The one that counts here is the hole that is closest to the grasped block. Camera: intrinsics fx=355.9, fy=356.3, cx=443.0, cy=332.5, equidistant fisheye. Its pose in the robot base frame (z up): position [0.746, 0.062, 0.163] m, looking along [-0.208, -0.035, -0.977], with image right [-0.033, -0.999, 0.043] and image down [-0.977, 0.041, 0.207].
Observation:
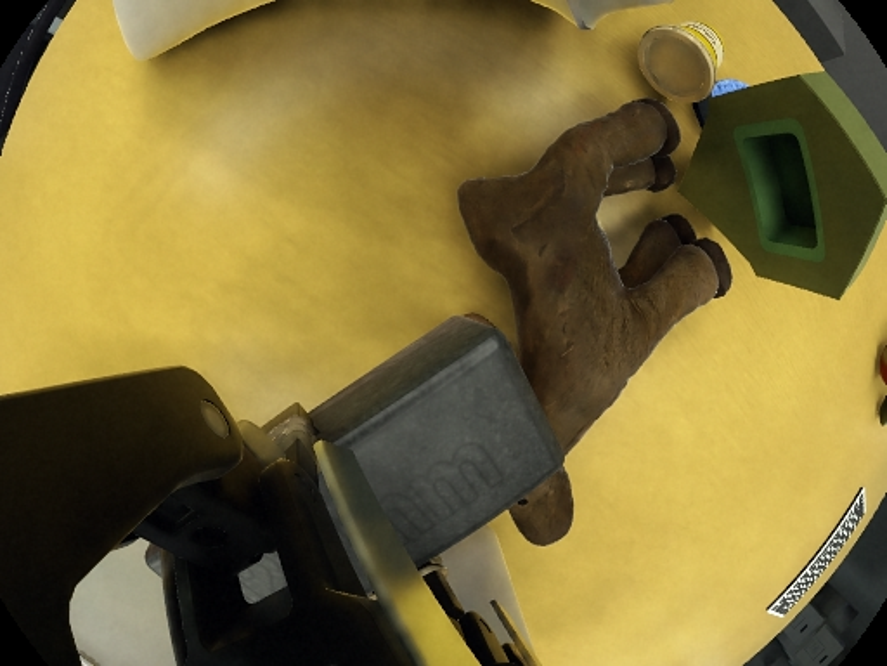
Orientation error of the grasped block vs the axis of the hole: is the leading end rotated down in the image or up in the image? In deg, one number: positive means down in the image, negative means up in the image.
-8
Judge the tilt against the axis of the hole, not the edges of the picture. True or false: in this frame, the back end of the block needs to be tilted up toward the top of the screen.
True
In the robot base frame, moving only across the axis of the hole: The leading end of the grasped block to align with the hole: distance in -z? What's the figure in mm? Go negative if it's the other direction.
6.8
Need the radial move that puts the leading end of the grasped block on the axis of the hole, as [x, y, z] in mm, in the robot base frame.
[8.6, 4.1, -6.8]
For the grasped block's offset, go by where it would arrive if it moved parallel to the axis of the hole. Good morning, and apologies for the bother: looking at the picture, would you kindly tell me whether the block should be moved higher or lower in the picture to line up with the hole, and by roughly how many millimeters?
Higher, by 11.3 mm
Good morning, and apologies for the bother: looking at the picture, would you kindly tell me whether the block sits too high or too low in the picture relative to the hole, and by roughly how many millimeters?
Too low, by 11.3 mm
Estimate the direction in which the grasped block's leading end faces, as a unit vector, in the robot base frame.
[0.48, -0.85, -0.23]
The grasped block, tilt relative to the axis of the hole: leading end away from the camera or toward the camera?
away
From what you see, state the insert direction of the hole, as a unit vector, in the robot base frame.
[0.43, -0.90, 0.00]
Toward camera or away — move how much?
2.8 mm away from the camera.
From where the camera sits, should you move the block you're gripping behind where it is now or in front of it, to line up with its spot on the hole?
Behind
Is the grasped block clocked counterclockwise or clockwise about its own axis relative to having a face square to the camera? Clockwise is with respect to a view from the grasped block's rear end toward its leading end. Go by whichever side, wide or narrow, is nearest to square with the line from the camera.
clockwise
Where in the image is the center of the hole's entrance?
(781, 191)
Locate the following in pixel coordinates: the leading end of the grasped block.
(516, 386)
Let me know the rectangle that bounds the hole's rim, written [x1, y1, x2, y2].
[740, 132, 818, 250]
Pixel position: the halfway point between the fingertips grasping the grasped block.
(335, 489)
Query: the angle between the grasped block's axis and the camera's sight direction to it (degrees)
76
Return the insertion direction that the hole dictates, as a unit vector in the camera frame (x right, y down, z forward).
[0.89, -0.46, -0.06]
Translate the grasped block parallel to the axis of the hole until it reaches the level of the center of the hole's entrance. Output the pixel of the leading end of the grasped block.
(798, 211)
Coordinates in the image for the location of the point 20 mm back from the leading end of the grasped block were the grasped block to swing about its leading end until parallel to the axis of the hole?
(455, 416)
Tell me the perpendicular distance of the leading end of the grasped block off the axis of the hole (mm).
11.7
